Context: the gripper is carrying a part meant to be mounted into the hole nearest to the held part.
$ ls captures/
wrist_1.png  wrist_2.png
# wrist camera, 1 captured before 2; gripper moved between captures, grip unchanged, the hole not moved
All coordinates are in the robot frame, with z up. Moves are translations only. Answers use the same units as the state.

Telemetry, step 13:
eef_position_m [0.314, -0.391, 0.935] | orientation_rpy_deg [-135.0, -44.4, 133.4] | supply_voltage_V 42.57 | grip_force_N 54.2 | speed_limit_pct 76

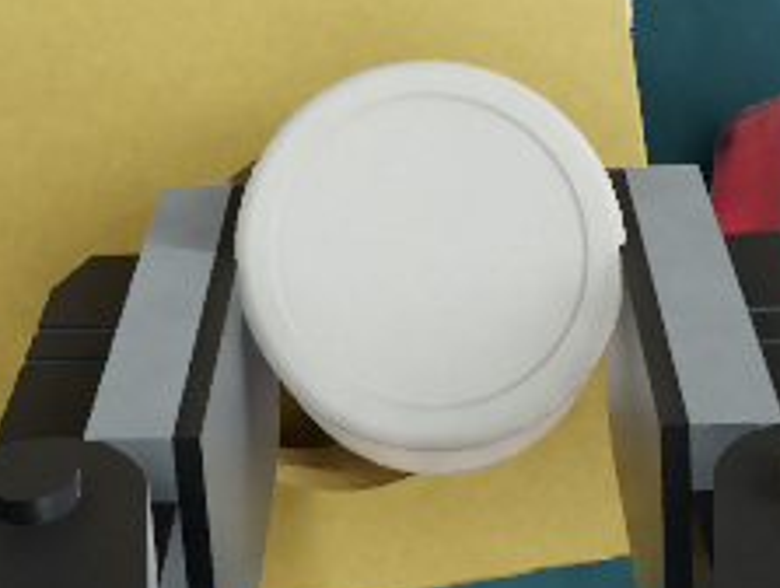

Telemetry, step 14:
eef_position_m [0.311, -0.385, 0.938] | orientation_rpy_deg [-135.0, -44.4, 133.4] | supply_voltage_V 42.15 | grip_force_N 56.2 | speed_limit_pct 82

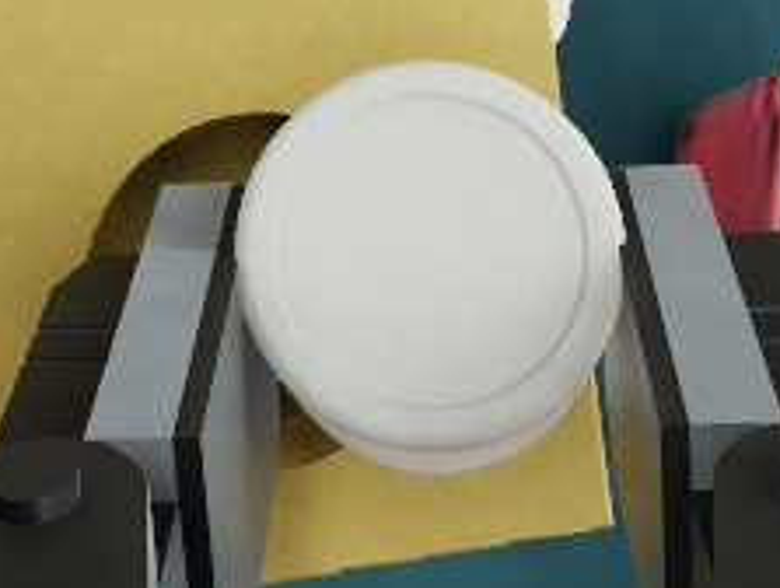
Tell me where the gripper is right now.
[0.311, -0.385, 0.938]
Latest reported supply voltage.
42.15 V
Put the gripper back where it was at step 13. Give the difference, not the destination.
[0.003, -0.006, -0.003]
